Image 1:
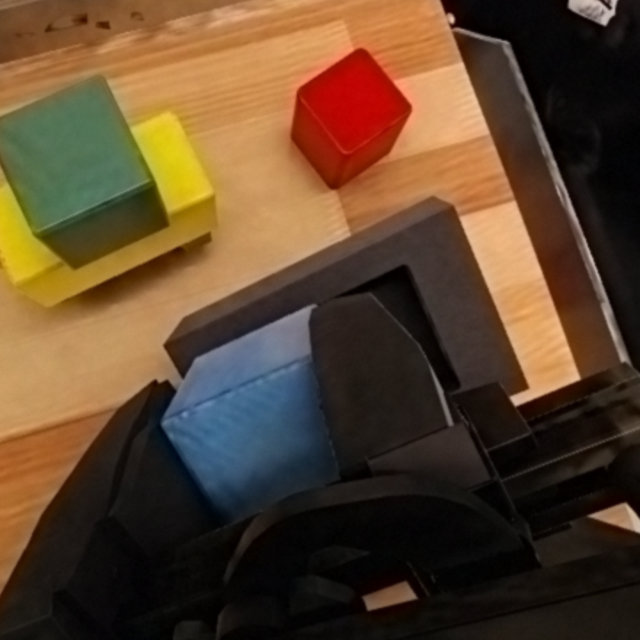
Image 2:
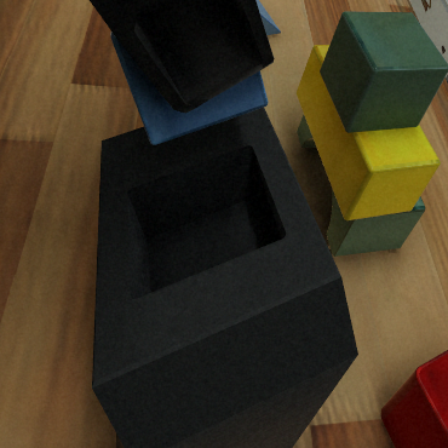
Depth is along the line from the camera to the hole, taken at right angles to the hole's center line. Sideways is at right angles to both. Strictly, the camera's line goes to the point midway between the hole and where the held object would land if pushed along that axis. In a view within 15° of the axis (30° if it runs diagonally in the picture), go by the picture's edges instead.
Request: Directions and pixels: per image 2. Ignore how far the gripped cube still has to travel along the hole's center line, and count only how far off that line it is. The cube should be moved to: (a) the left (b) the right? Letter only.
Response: a

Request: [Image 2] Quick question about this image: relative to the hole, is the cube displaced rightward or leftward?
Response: It's displaced rightward.

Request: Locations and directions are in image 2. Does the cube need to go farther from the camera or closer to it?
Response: Closer to the camera, by 17.2 mm.

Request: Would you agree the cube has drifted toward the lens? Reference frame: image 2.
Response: No
